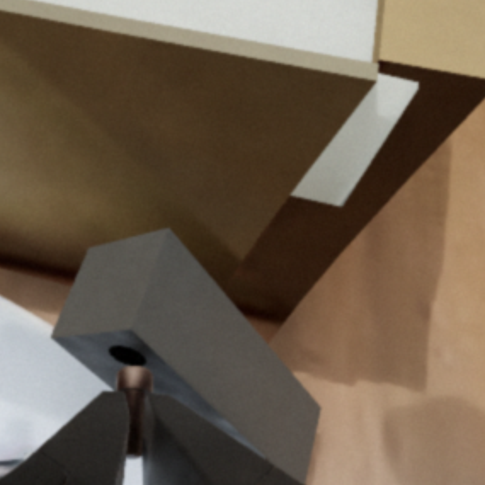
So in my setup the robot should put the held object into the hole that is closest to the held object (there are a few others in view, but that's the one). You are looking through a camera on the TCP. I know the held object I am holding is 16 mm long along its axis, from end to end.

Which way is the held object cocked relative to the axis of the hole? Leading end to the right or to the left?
left
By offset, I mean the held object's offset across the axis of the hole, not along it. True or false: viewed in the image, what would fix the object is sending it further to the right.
False
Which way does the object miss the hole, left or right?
right
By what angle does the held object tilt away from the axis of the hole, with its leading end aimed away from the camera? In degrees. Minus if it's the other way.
-1
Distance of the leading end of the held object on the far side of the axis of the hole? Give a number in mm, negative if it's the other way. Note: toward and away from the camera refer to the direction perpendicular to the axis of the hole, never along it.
-0.5
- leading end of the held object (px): (135, 371)
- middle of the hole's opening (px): (127, 356)
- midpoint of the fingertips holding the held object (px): (128, 420)
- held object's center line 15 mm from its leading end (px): (131, 449)
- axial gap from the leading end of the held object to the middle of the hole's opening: 2.7 mm
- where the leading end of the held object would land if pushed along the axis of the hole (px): (139, 359)
